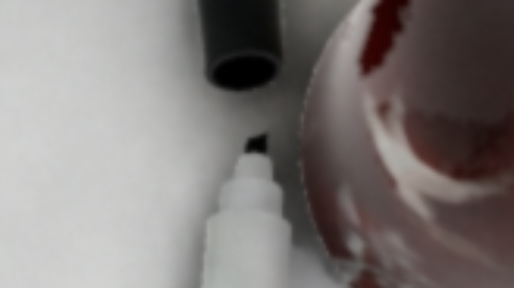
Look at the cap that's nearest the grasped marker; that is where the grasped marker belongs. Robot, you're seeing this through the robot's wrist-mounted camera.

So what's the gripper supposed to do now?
Tilt the grasped marker's back end 8° right and 6° farther from the camera, pivoting on its leading end. Shift the grasped marker 2.0 mm left. Then push it straight in.
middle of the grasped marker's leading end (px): (259, 134)
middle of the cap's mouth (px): (244, 72)
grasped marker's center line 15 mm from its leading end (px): (253, 204)
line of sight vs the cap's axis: 62°
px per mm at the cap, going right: 4.9

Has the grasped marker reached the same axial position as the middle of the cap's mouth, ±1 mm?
no
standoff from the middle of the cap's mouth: 14.0 mm
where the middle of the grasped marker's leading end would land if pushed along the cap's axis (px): (254, 67)
